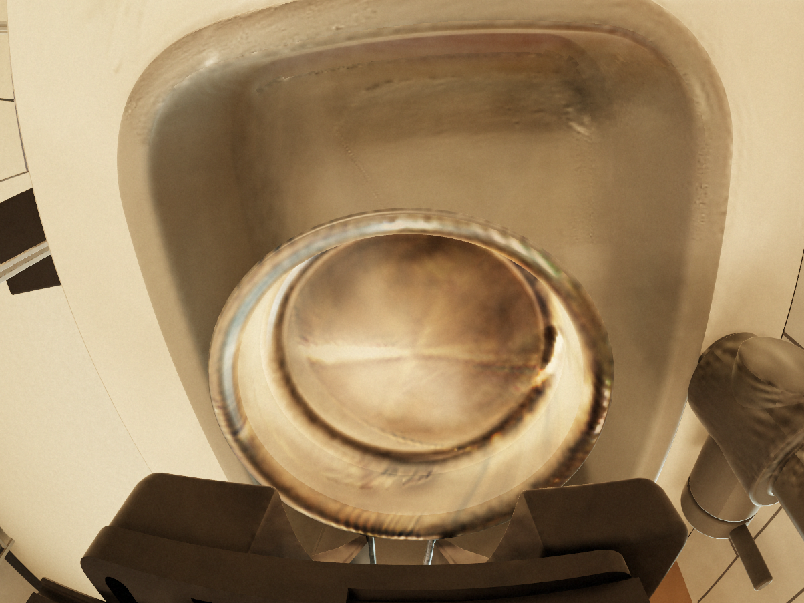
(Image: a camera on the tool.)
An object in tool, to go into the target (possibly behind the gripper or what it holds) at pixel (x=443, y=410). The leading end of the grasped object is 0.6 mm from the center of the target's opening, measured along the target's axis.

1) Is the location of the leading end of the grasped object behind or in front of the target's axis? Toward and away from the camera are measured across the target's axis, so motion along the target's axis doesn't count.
In front
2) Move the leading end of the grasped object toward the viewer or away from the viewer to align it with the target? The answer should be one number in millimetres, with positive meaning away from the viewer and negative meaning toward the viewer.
+21
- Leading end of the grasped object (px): (411, 355)
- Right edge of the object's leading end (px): (550, 354)
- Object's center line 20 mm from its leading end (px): (408, 396)
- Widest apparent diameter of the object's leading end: 274 px
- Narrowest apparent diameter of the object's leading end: 238 px
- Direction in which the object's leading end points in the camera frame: [0.07, -0.46, 0.89]
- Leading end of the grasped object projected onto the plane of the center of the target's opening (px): (411, 354)
